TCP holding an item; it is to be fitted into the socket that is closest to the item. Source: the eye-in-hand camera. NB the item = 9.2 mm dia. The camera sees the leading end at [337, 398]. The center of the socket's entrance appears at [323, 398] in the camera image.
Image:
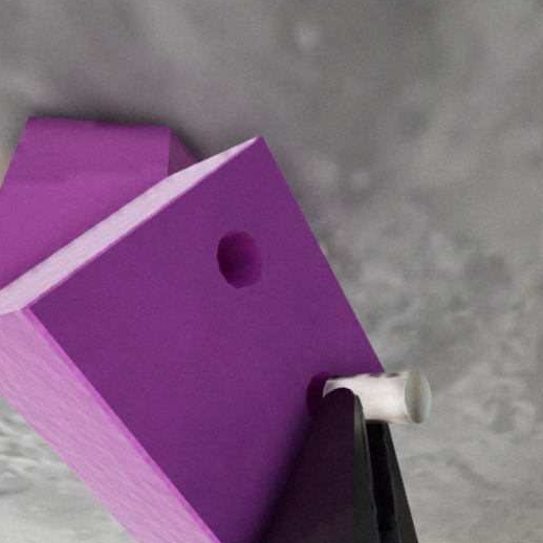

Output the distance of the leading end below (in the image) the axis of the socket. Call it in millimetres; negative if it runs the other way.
0.0
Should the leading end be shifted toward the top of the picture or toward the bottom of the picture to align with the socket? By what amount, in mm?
0.0 mm
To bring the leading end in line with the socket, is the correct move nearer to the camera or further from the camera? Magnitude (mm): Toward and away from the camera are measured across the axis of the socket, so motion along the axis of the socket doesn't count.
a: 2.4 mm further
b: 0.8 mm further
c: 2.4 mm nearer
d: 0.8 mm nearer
c
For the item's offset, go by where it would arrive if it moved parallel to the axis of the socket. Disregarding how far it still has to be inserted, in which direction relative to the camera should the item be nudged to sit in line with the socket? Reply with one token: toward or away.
toward
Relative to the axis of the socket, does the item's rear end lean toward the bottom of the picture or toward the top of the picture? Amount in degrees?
up, 1°
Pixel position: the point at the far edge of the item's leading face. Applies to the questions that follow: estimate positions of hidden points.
[352, 398]
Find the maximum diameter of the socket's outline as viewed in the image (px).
54 px
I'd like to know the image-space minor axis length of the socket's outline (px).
33 px
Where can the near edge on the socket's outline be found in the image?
[305, 398]
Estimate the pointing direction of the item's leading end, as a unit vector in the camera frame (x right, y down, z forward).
[-0.74, 0.12, 0.66]
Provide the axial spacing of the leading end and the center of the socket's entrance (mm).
1.6 mm
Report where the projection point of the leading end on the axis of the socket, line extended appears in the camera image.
[329, 398]
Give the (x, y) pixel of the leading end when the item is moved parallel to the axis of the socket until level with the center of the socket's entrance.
[331, 398]
